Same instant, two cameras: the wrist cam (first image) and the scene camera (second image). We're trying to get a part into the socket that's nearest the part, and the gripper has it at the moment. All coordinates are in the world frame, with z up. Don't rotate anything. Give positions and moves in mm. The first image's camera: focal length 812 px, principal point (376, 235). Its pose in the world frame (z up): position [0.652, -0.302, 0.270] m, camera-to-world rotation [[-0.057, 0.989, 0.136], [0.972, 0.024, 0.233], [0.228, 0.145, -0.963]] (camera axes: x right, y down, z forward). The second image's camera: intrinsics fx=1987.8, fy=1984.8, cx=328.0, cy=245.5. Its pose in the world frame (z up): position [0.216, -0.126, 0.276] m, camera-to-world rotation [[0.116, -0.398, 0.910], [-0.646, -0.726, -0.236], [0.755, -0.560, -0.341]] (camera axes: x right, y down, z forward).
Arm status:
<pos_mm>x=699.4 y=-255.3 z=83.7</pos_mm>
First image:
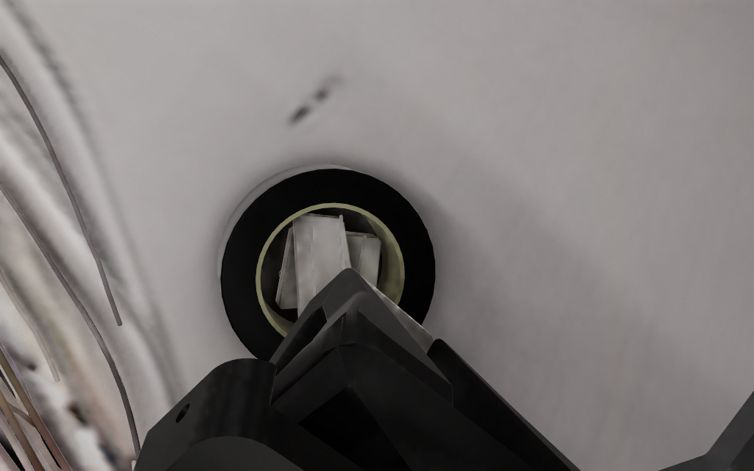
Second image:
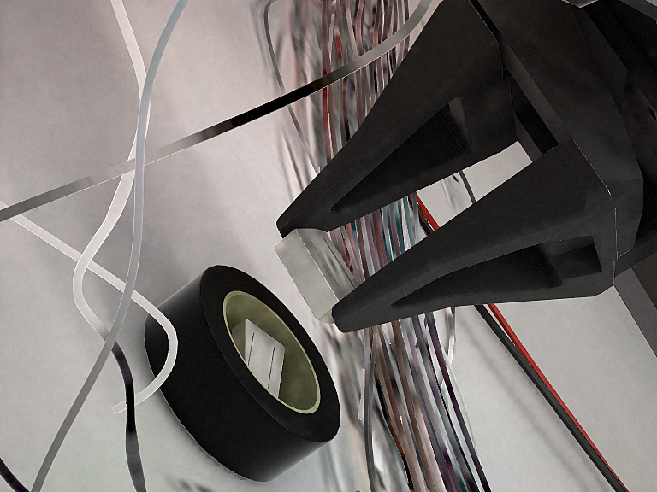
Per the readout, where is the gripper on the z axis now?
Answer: 83.7
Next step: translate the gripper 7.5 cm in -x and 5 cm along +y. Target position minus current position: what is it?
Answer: x=-75.0 y=50.0 z=0.0
